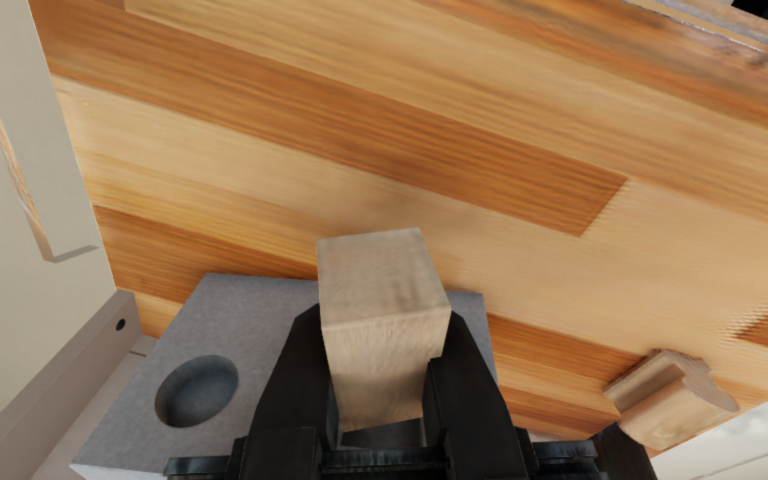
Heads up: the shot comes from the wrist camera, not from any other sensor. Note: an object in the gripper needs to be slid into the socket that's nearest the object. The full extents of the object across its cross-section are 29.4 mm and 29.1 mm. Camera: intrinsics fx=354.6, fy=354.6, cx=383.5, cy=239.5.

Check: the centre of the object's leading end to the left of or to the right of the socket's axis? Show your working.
Leading end at (378, 383), socket at (382, 406)
Gap along the axis ≈ 12.5 mm
Pushed straight in, it lands at (378, 400)
Its miss has a component of 4.7 px to the left
Scale that way ≈ 2.61 px/mm
Offset = 4.7 / 2.61 = 1.8 mm
So: left

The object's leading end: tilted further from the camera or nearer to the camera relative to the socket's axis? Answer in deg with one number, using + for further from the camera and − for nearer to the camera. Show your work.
Leading end at (378, 383)
50 mm back along its center line: (377, 297)
If it were straight, that would be at (378, 285)
The difference has a component of 11.9 px nearer to the camera
At about 2.67 px/mm, that's 11.9 / 2.67 = 4.5 mm
Its rear end leans asin(4.5 / 50) = 5° that way, so its leading end points further from the camera
So: 5

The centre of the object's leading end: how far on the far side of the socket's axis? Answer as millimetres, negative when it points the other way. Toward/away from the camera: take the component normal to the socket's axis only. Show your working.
Leading end at (378, 383), socket at (382, 406)
Gap along the axis ≈ 12.5 mm
Pushed straight in, it lands at (378, 400)
Its miss has a component of 5.3 px further from the camera
Scale that way ≈ 2.55 px/mm
Offset = 5.3 / 2.55 = 2.1 mm
So: 2.1

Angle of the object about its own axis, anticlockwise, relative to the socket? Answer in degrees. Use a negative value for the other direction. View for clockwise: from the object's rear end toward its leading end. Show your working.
Across its leading end, its midline runs from (338, 390) to (417, 376)
Matched to the socket, that would run from (338, 379) to (418, 387)
So it's rolled about 16° anticlockwise
So: 16

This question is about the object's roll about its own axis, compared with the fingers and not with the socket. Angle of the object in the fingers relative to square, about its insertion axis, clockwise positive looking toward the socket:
-8°

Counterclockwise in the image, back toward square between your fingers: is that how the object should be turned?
No

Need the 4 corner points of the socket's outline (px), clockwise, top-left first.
(350, 366), (423, 373), (422, 454), (335, 445)

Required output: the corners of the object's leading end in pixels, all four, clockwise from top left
(334, 353), (407, 341), (427, 417), (342, 433)

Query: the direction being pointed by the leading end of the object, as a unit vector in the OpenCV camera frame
[-0.01, 0.73, 0.68]

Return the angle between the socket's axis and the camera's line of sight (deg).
27°
